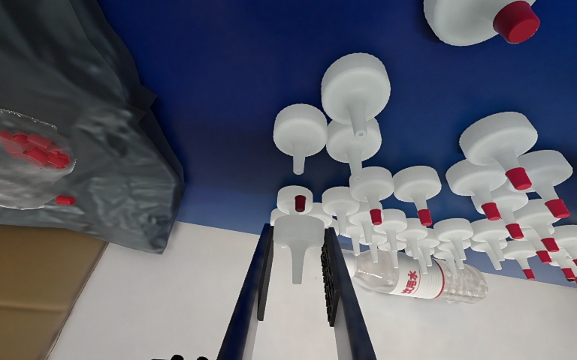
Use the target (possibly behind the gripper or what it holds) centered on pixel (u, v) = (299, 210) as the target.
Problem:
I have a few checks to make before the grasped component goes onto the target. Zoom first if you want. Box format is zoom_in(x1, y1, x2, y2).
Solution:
zoom_in(240, 190, 340, 290)
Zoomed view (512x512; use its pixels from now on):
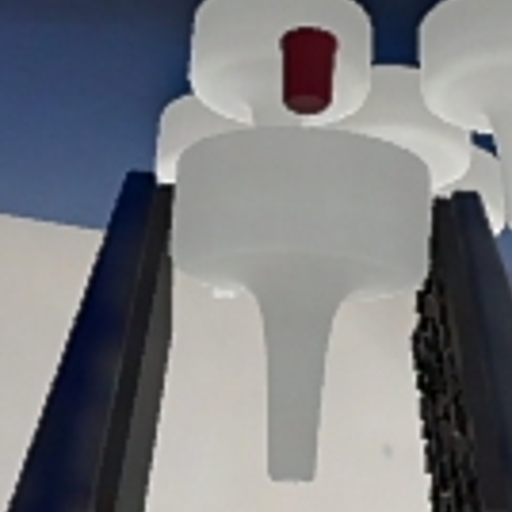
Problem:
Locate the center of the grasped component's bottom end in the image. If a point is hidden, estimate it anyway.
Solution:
(303, 170)
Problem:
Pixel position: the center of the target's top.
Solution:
(306, 105)
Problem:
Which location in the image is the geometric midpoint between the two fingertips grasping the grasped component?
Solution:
(297, 263)
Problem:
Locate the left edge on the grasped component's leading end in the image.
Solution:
(177, 164)
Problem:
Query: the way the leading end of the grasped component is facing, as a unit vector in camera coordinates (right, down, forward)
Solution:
[0.06, -0.87, 0.48]
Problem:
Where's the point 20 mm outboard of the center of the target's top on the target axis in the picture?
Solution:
(300, 247)
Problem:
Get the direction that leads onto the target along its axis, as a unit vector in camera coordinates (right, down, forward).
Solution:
[0.07, -0.82, 0.56]
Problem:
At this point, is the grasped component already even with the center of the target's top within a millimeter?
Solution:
no
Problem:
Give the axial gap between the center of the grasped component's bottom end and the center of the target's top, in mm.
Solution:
9.6
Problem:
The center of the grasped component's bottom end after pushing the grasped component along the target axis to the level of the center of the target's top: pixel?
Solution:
(305, 105)
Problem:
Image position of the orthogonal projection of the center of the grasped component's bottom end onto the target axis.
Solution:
(303, 171)
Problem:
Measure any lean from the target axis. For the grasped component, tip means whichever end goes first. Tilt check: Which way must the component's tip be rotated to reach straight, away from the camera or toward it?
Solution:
The tip must be rotated 5.6° away from the camera.
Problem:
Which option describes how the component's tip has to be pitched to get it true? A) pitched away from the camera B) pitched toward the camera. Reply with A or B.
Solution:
A
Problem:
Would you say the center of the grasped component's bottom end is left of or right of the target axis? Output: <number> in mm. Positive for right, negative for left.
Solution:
-0.1
